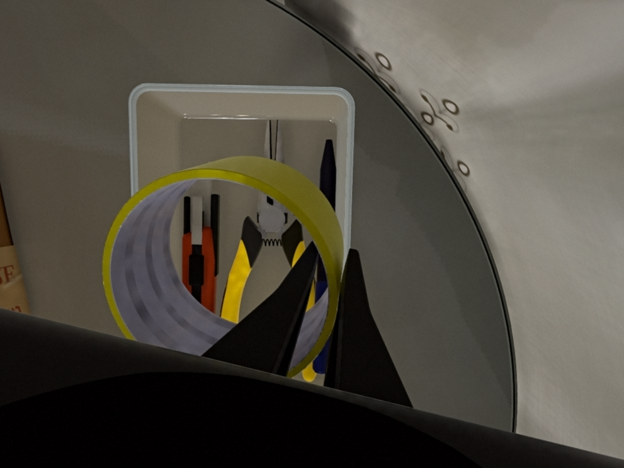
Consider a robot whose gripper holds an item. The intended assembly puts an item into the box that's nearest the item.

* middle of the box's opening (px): [240, 267]
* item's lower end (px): [251, 250]
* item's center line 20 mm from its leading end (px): [238, 265]
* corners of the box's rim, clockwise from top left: [131, 87], [350, 92], [339, 431], [140, 425]
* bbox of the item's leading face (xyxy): [163, 155, 343, 332]
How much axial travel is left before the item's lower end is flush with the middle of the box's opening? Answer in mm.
Hard to tell from nearly end-on: about 0 to 15 mm. A side view would settle it.
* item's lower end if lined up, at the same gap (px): [236, 271]
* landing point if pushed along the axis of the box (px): [254, 247]
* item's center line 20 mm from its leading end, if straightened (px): [243, 256]
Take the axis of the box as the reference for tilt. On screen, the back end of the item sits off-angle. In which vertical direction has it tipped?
Down
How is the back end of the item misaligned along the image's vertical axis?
Tilted down
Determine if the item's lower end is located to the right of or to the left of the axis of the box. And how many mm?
7.1 mm right
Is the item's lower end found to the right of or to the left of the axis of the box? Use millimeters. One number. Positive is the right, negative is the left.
7.1
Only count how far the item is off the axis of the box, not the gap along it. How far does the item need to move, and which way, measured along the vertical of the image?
9.8 mm toward the bottom
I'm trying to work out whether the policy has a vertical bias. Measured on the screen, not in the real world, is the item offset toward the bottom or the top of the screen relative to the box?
Top
